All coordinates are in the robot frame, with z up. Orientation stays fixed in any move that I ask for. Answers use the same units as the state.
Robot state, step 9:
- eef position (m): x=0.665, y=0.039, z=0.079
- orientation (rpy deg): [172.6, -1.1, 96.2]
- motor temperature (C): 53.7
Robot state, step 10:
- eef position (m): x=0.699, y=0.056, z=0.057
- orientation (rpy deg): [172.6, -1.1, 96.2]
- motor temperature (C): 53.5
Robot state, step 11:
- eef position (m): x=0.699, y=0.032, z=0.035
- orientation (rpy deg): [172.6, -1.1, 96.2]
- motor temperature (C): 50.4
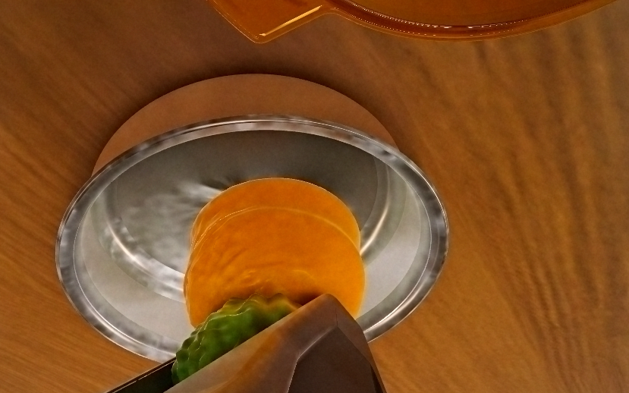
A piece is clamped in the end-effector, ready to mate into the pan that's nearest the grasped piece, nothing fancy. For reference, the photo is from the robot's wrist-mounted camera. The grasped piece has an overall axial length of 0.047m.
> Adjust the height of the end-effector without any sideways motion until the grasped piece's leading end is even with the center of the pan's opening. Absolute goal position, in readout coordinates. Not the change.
x=0.699, y=0.032, z=0.031
